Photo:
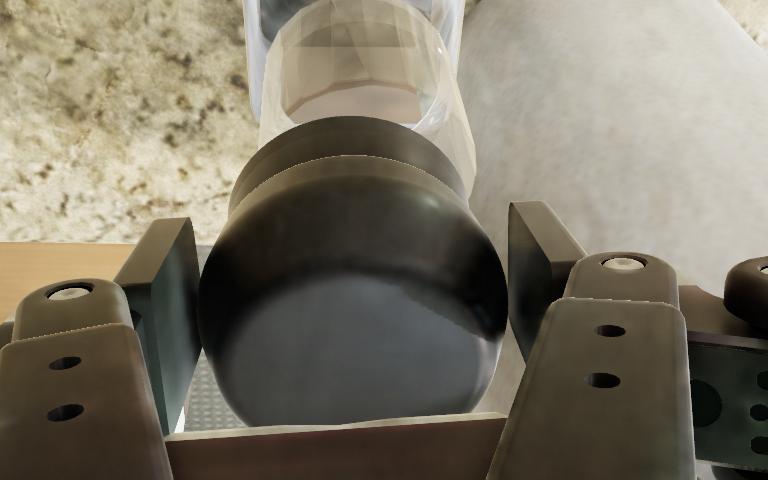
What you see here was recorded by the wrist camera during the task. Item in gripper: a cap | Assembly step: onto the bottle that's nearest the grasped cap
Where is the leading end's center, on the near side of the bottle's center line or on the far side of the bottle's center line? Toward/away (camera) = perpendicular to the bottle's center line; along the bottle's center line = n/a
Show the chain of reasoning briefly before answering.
Leading end at (349, 223), bottle at (367, 181)
Gap along the axis ≈ 5.5 mm
Pushed straight on, it lands at (348, 206)
Its miss has a component of 23.6 px to the far side
Scale that way ≈ 3.97 px/mm
Offset = 23.6 / 3.97 = 5.9 mm
Answer: far side
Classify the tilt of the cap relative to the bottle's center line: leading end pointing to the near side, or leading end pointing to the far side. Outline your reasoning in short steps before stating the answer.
If it were straight, the cap would be seen about 39° from end-on
It's seen about 34° from end-on
Its back end leans 39 - 34 = 5° to the near side, so its leading end points to the far side
Answer: far side
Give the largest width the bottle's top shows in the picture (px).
215 px
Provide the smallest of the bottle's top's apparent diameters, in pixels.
173 px
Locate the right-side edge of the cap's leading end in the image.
(469, 214)
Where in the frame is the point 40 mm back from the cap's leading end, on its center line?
(356, 364)
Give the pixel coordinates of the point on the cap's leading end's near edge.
(340, 114)
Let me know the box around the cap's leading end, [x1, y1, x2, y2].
[227, 115, 468, 315]
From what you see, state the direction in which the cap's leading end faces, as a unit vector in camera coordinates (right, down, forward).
[-0.06, -0.57, 0.82]
